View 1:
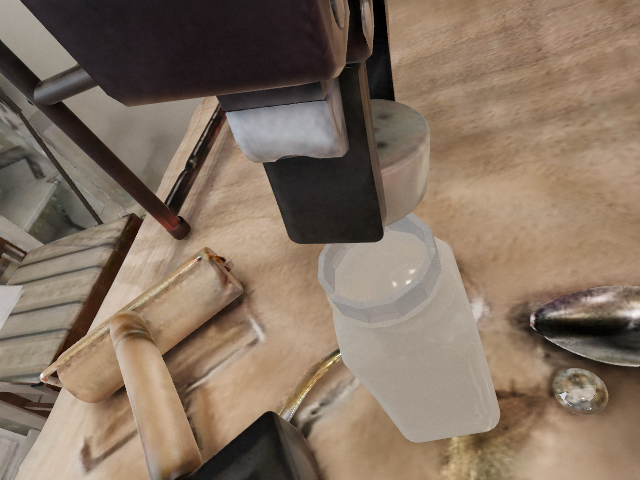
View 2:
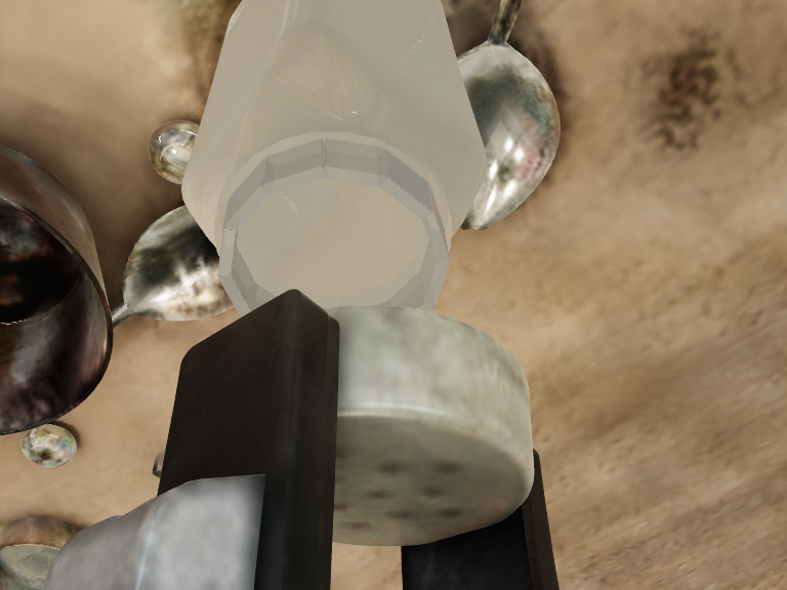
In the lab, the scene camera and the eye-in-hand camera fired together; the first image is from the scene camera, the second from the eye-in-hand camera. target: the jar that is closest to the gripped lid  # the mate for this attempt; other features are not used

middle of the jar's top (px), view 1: (372, 254)
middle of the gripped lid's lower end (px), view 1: (351, 185)
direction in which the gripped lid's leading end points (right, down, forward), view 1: [0.16, 0.73, 0.67]
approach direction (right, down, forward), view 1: [0.40, 0.61, 0.68]
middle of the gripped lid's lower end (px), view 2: (380, 386)
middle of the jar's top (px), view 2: (334, 268)
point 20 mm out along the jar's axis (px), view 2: (334, 356)
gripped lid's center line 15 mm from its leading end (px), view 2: (375, 486)
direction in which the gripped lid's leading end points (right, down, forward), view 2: [0.04, -0.79, 0.61]
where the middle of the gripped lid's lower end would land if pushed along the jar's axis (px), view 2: (375, 302)
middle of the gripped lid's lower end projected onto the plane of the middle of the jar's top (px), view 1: (373, 229)
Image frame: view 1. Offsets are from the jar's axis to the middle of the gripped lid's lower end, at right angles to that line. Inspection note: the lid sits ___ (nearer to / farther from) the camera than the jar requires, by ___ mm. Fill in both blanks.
Farther from, 9 mm
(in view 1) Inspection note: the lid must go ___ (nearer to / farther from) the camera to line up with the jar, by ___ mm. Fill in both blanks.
Nearer to, 9 mm
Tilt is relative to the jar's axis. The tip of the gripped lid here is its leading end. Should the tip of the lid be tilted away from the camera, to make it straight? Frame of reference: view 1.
Yes
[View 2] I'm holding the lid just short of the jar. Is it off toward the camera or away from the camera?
It's off away from the camera.
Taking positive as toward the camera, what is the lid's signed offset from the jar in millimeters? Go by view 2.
-7 mm
